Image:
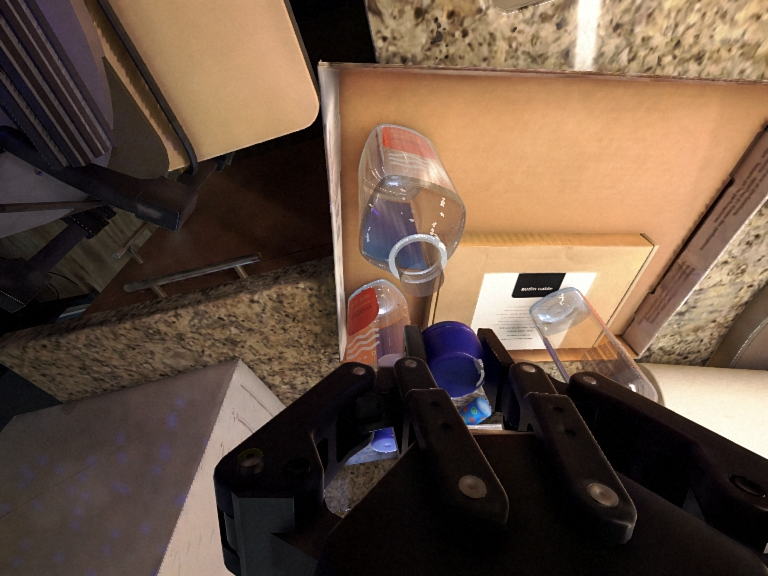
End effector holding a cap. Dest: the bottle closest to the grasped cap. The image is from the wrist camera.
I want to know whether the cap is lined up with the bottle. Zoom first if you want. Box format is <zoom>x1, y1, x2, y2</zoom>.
<zoom>350, 230, 530, 410</zoom>
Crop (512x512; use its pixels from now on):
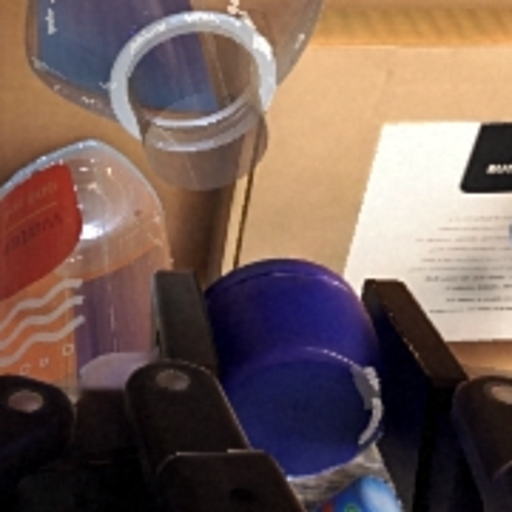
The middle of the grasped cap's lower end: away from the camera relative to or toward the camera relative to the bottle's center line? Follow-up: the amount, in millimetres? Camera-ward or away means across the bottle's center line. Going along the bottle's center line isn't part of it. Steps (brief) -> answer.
Leading end at (274, 325), bottle at (206, 144)
Gap along the axis ≈ 31.8 mm
Pushed straight on, it lands at (242, 199)
Its miss has a component of 62.3 px away from the camera
Scale that way ≈ 3.97 px/mm
Offset = 62.3 / 3.97 = 15.7 mm
So: Away, 15.7 mm
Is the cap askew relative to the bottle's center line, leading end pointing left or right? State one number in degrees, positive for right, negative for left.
1
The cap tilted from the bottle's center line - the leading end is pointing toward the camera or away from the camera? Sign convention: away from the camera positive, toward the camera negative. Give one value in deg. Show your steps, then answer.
Leading end at (274, 325)
20 mm back along its center line: (294, 412)
If it were straight, that would be at (300, 425)
The difference has a component of 12.0 px toward the camera
At about 3.85 px/mm, that's 12.0 / 3.85 = 3.1 mm
Its rear end leans asin(3.1 / 20) = 9° that way, so its leading end points away from the camera
So: 9
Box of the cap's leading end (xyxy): [187, 255, 362, 389]
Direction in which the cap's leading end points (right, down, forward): [0.00, -0.52, 0.85]
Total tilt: 9°
